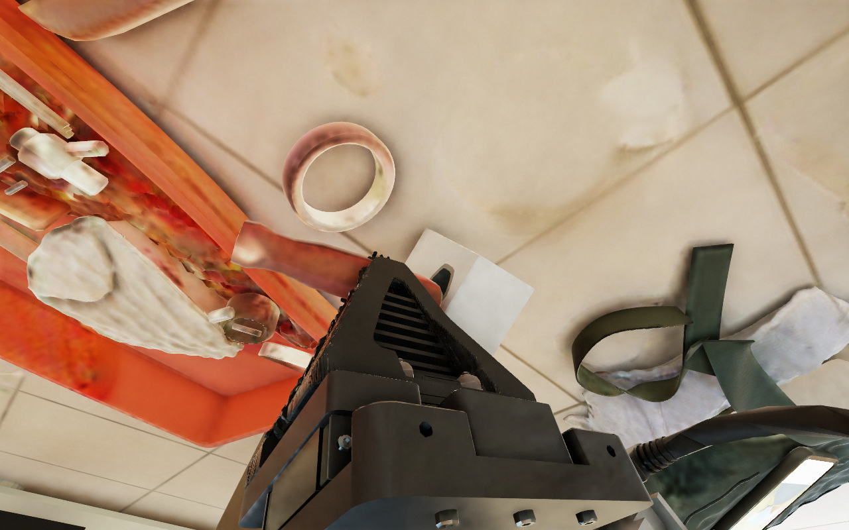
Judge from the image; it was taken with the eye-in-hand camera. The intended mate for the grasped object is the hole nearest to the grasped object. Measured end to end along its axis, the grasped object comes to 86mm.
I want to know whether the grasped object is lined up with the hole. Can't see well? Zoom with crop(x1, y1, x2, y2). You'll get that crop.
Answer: crop(270, 170, 500, 400)
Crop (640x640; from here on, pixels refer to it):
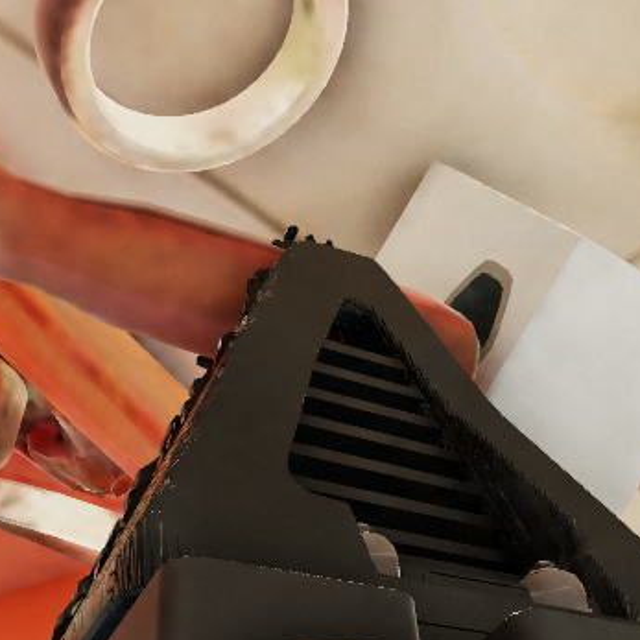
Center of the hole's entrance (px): (464, 325)
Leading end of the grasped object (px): (466, 368)
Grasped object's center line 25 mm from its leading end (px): (326, 324)
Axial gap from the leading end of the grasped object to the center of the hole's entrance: 0.13 cm
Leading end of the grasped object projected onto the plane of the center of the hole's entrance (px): (472, 371)
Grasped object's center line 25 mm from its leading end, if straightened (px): (337, 299)

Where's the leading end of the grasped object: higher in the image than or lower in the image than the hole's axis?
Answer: Lower

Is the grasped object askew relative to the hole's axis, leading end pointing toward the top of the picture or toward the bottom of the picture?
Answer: Up

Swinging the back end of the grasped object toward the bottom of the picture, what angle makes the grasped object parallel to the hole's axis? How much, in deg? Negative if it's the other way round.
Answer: -9

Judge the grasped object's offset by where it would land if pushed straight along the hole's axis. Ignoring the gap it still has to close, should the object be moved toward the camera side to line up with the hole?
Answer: No
